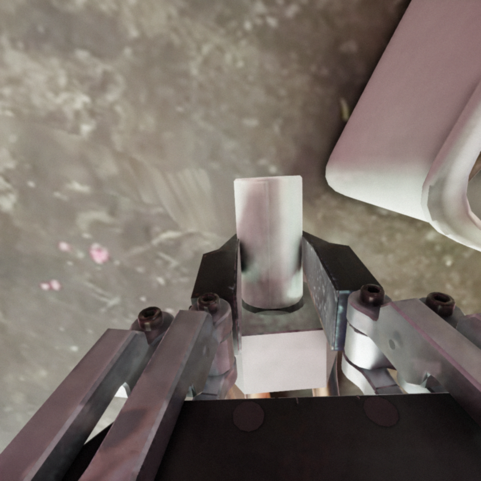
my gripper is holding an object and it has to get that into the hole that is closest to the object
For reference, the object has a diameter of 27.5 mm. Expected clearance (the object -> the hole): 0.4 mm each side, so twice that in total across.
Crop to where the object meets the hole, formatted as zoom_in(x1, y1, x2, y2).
zoom_in(150, 150, 350, 350)
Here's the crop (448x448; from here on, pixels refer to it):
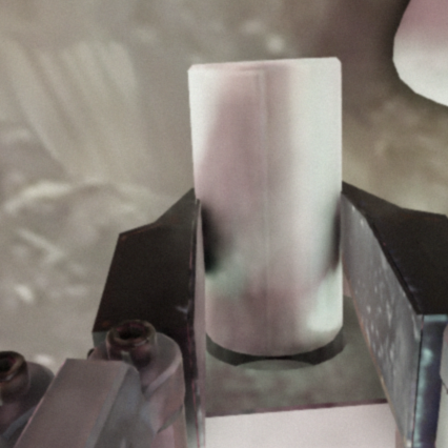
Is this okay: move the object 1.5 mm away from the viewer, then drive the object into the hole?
No. That move goes the wrong way. Move the object 1.5 mm toward the viewer. Then slide it straight in.
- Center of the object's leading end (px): (271, 326)
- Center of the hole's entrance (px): (274, 336)
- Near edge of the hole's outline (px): (275, 370)
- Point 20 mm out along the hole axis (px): (270, 238)
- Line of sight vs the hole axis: 65 degrees
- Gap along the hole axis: 1.4 mm
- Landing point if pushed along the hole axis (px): (272, 333)
